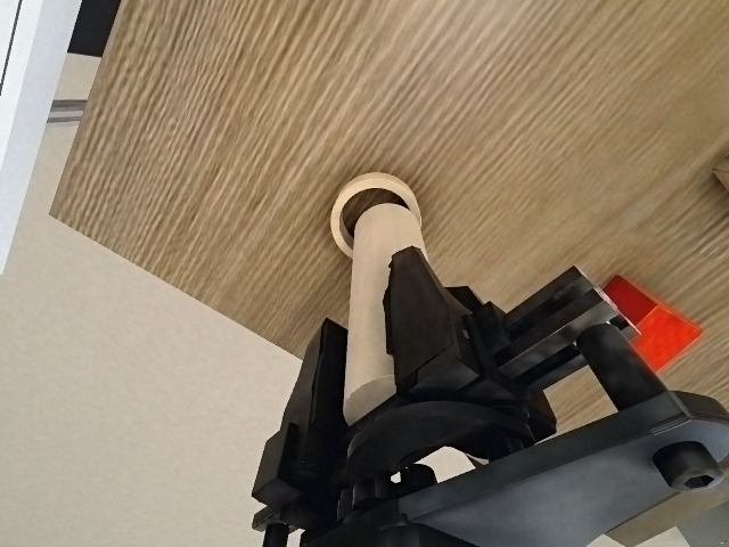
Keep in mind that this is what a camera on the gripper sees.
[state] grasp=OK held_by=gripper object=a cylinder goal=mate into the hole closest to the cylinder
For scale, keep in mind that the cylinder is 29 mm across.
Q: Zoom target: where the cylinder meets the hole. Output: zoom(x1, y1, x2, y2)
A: zoom(280, 150, 430, 300)
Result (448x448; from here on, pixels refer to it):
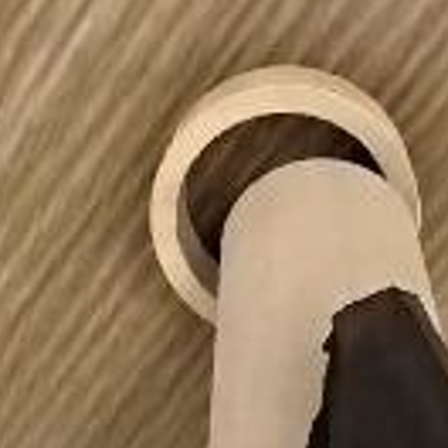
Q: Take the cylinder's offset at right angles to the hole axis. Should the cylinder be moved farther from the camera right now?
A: No
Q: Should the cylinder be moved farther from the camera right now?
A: No
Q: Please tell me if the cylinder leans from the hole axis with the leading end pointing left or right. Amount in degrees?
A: 2° left
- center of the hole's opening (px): (284, 222)
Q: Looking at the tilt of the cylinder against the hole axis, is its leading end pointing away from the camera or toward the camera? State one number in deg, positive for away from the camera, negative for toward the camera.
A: -9
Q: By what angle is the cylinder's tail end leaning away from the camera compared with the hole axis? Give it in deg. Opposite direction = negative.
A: 9
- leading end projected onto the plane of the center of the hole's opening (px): (318, 242)
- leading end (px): (318, 249)
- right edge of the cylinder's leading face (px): (416, 247)
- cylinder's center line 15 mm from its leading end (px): (323, 301)
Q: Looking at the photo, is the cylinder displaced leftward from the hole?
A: No
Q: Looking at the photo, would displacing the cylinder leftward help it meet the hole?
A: Yes
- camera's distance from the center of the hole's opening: 16.2 cm
